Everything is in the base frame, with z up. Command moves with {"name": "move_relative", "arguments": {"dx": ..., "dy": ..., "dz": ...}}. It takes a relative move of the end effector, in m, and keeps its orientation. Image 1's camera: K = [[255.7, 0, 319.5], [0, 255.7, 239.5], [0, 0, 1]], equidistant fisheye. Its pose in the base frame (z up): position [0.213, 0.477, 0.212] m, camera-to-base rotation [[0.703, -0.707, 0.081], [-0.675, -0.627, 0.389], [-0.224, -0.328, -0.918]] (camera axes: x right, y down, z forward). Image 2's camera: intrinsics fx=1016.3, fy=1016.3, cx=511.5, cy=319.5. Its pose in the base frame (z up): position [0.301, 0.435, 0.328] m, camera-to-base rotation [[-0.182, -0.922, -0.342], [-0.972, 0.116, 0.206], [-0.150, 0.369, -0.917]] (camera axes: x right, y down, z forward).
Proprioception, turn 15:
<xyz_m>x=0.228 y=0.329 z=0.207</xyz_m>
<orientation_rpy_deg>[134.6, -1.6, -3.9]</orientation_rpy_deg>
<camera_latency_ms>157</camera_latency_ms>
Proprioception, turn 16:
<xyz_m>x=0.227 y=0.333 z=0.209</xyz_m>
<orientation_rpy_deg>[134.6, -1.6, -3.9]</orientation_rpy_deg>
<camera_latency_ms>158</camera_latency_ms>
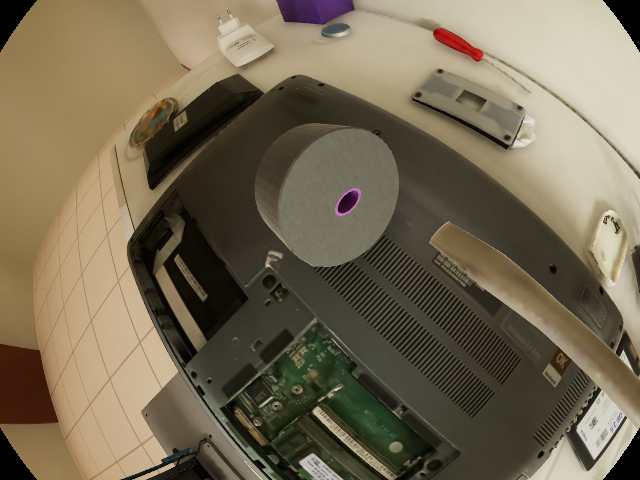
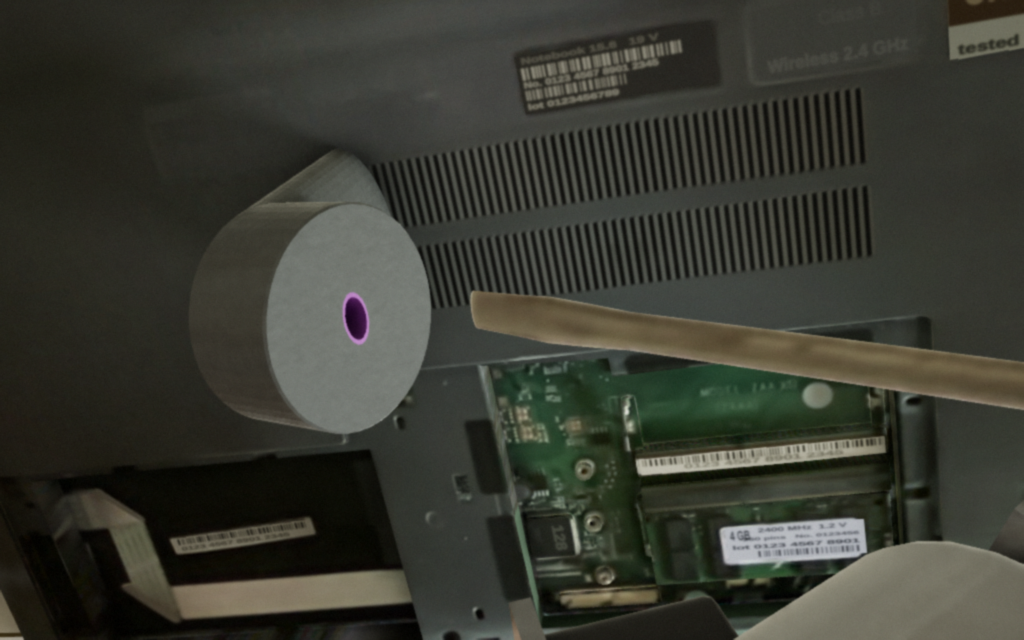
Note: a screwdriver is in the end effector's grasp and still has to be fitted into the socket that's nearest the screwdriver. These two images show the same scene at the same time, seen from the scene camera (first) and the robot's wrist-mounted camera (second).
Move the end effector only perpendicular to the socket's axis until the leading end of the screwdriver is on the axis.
{"name": "move_relative", "arguments": {"dx": -0.004, "dy": 0.000, "dz": -0.001}}
